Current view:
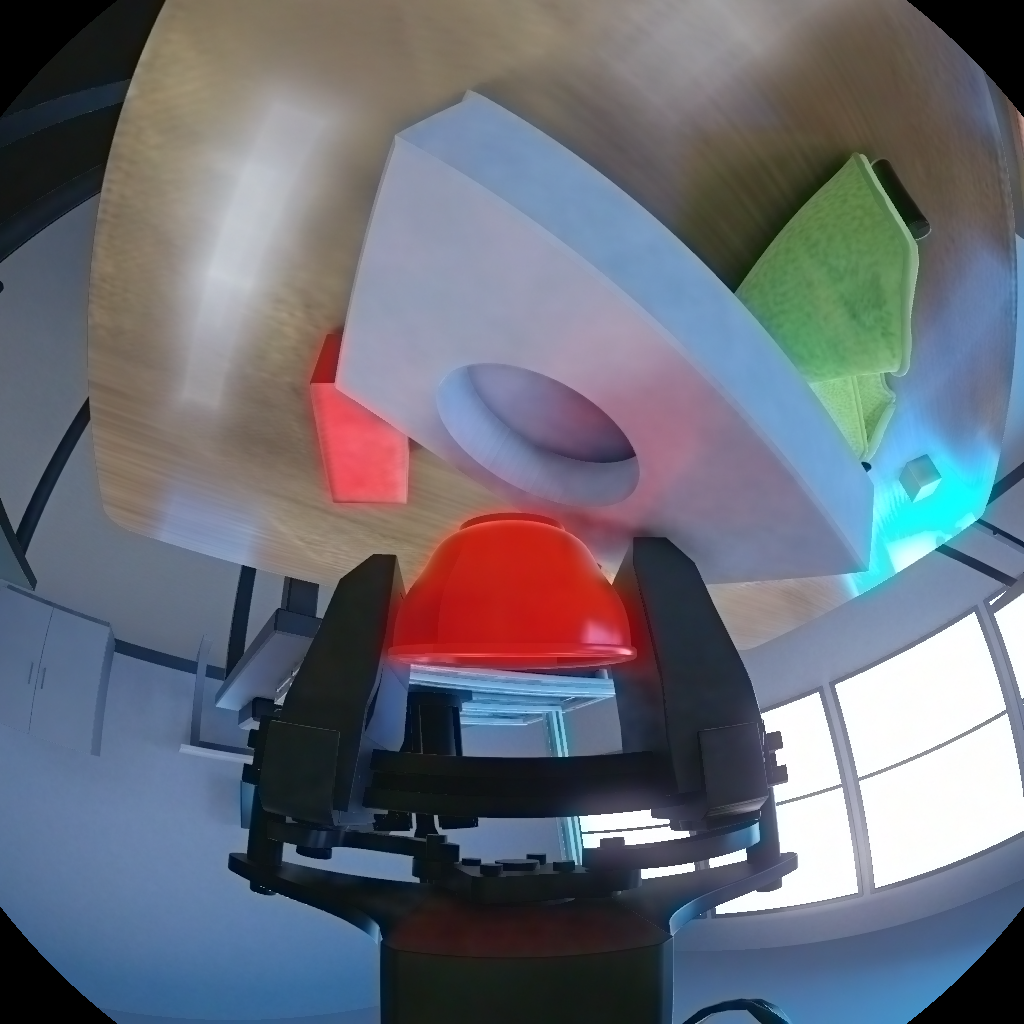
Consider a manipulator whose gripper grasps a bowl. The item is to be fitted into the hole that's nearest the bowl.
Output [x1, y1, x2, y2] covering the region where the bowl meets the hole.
[270, 240, 780, 750]
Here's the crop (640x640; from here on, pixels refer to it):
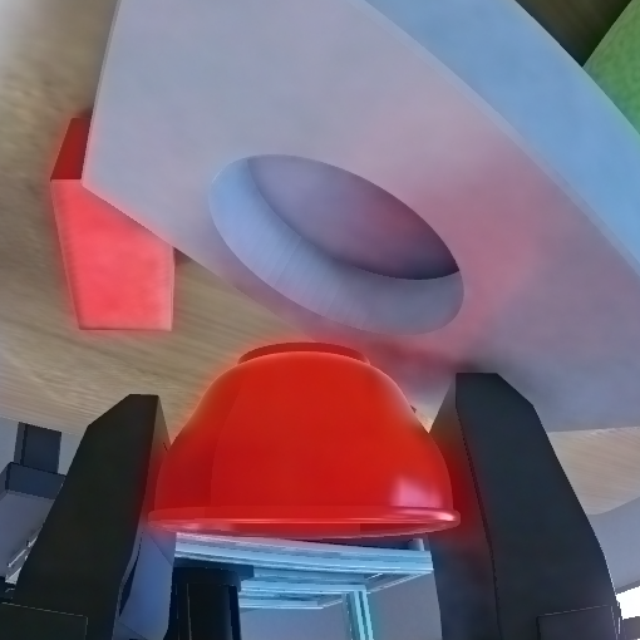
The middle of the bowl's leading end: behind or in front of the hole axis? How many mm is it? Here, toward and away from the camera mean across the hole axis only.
Behind, 19.2 mm
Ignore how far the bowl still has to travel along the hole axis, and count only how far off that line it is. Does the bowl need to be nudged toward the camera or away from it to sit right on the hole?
Toward it
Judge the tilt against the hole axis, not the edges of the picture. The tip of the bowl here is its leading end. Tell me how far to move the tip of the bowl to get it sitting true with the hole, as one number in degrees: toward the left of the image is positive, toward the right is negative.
-25°
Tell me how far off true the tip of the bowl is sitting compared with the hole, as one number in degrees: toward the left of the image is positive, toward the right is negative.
25°
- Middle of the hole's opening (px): (329, 257)
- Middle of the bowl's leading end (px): (303, 367)
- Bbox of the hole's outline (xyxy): [209, 154, 464, 335]
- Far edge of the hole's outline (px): (306, 308)
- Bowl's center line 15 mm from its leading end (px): (303, 457)
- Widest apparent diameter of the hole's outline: 278 px
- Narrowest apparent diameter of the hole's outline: 141 px
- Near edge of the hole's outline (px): (365, 179)
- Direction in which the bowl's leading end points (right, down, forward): [0.00, -0.92, 0.38]
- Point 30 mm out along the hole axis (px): (228, 450)
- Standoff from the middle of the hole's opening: 9.7 mm
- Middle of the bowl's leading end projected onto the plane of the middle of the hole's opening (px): (327, 318)
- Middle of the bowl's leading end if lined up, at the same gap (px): (299, 314)
